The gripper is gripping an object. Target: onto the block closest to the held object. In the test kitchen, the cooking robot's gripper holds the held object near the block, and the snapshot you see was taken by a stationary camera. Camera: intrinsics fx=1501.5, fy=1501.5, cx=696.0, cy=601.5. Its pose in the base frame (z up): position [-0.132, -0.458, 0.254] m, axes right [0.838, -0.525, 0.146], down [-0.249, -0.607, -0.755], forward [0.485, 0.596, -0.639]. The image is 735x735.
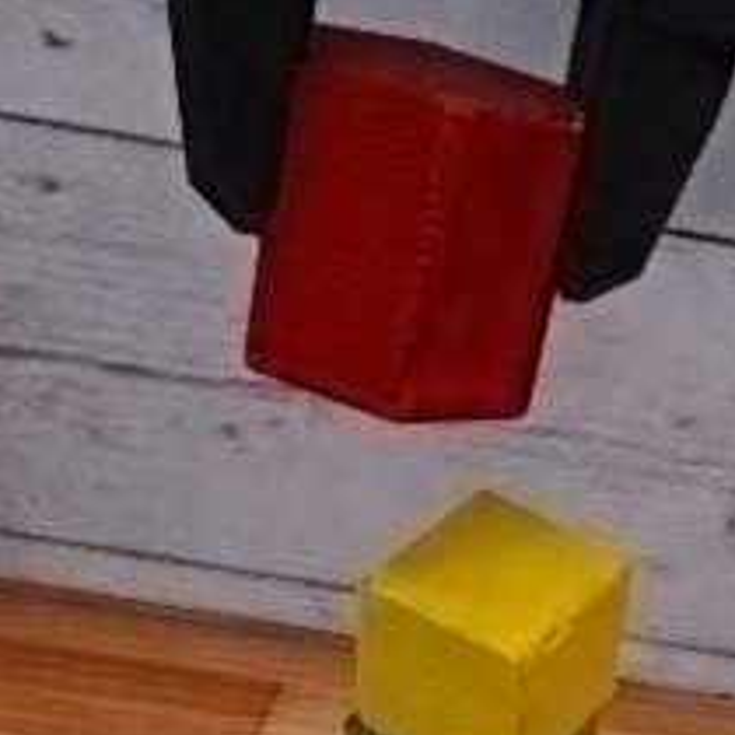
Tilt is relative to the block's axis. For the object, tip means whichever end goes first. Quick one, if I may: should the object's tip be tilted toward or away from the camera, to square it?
Away

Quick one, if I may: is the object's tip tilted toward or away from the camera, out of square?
Toward

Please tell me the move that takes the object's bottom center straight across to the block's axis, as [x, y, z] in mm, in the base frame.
[9.8, -19.0, 0.0]

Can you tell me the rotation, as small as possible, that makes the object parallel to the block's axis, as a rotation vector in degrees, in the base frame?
[8, -13, 0]

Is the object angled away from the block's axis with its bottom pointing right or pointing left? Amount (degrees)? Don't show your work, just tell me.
8 degrees left

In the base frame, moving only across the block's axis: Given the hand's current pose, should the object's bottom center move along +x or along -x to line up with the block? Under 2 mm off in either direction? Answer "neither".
+x

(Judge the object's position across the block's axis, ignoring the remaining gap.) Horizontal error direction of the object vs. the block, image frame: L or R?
L

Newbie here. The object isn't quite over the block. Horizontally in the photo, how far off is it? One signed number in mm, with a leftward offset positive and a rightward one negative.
+17.2 mm

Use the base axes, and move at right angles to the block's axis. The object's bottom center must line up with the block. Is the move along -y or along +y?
-y

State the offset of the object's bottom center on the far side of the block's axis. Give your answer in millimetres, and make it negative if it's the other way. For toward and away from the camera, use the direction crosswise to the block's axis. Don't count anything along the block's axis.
12.7
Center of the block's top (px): (501, 566)
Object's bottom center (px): (386, 368)
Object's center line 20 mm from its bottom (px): (412, 227)
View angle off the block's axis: 51 degrees
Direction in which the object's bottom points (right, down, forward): [-0.26, 0.87, 0.42]
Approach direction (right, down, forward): [-0.15, 0.75, 0.64]
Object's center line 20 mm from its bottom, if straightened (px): (389, 236)
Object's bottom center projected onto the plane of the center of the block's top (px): (384, 505)
